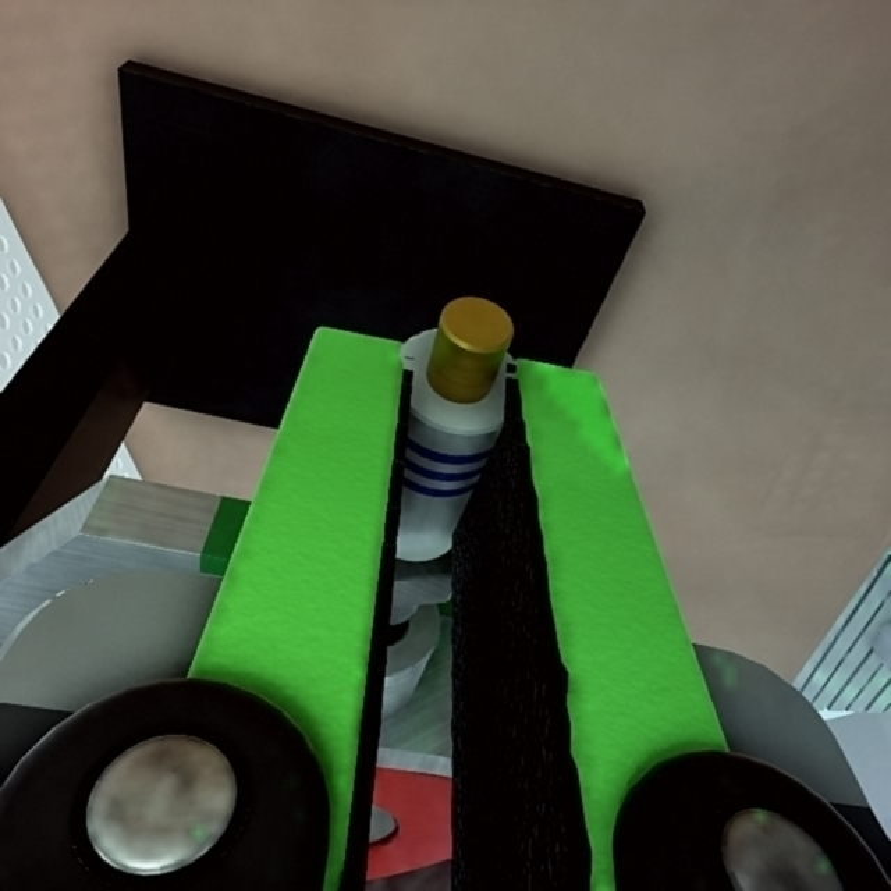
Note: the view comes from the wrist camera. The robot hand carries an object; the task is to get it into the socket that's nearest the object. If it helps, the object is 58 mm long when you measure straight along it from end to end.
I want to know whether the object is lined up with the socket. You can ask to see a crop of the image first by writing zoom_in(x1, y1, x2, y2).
zoom_in(250, 350, 600, 700)
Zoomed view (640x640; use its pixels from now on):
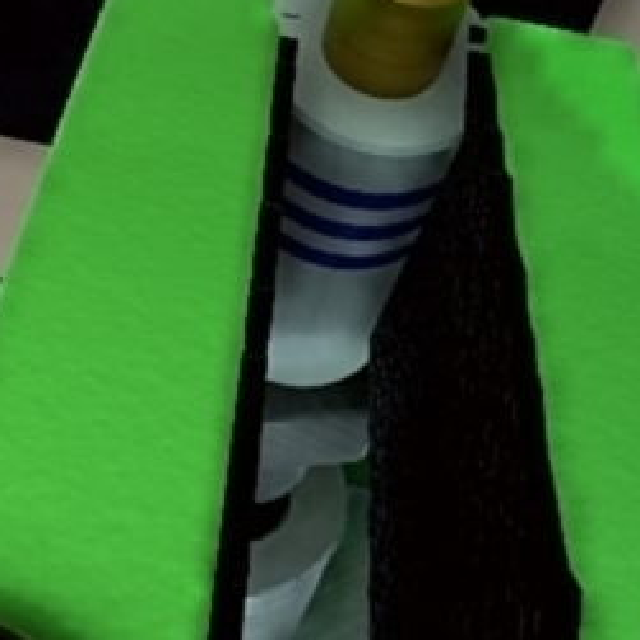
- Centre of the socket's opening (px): (231, 483)
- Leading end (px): (249, 444)
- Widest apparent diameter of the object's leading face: 124 px
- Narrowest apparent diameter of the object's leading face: 116 px
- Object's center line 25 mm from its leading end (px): (298, 300)
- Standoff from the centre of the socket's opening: 6 mm
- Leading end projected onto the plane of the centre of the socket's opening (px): (236, 482)
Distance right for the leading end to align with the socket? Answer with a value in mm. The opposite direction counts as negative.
0
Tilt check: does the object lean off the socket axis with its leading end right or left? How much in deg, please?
0.1 degrees right
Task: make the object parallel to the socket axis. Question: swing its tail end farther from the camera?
Yes
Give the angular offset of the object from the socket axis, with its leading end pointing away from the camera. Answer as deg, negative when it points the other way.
13.1
